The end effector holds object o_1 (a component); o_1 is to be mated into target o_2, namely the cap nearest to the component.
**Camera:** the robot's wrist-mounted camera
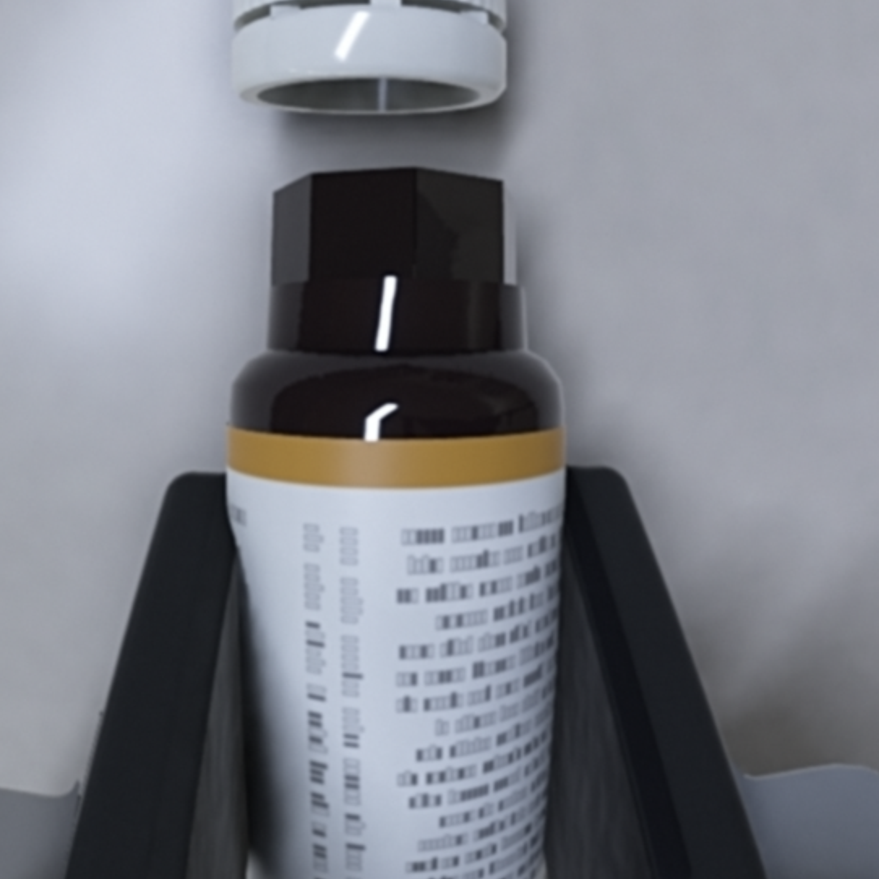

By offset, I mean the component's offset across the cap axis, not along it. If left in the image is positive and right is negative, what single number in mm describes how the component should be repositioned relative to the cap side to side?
+2.1 mm
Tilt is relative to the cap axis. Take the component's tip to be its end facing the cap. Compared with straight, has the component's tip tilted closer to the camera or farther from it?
Farther from the camera.
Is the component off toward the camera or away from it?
toward
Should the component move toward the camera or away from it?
away
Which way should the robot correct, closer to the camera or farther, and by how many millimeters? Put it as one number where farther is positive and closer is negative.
+7.4 mm
